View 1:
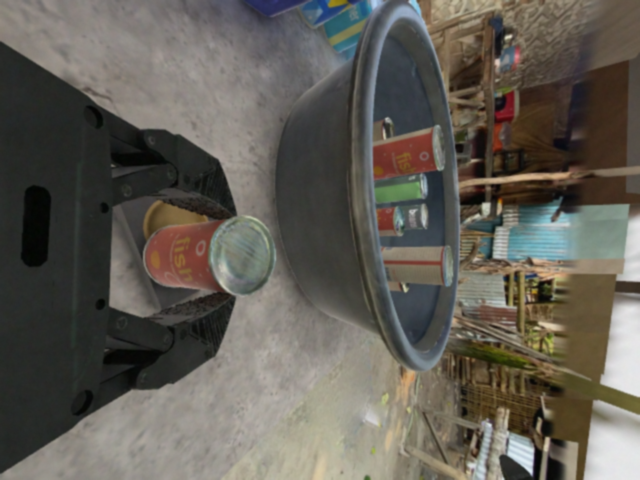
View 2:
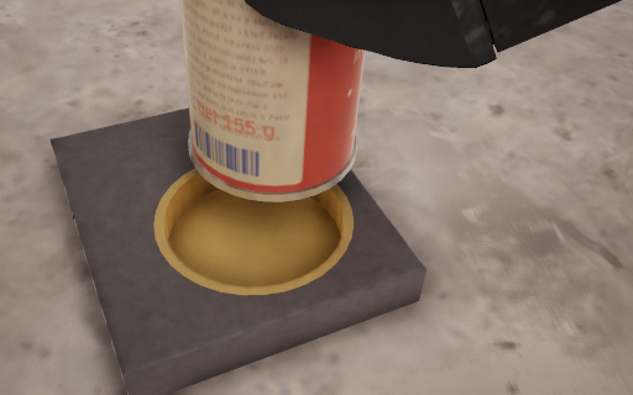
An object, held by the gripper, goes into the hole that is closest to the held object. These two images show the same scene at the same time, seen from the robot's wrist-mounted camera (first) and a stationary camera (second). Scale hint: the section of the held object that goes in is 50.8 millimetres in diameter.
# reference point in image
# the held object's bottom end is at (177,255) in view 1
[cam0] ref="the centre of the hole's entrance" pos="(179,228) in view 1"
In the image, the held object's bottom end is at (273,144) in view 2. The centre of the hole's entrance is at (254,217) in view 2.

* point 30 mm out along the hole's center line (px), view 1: (199,226)
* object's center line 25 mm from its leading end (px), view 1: (193,255)
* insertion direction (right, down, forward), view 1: [-0.82, 0.03, 0.57]
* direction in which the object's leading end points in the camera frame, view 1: [-0.81, 0.04, 0.58]
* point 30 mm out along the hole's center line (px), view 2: (253,135)
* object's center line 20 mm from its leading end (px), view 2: (274,90)
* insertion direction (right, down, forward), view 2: [-0.05, 0.73, 0.69]
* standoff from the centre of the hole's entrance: 7.8 mm
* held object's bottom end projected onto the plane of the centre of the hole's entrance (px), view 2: (273,163)
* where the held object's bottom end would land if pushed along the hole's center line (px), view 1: (172,255)
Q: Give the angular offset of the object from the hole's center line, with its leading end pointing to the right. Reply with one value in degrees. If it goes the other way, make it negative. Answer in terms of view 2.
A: -0.7
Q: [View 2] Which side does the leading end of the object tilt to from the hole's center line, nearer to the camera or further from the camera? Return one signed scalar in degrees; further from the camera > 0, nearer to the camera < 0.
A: +0.4
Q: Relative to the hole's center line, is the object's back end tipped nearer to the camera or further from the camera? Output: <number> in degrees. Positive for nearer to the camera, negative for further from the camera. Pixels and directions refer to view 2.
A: +0.4
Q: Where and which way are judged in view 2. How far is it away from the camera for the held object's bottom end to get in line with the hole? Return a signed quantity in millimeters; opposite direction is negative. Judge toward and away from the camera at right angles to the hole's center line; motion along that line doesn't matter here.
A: -23.4
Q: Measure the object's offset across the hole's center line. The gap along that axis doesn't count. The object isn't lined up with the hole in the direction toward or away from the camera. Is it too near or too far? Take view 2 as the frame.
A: Too far
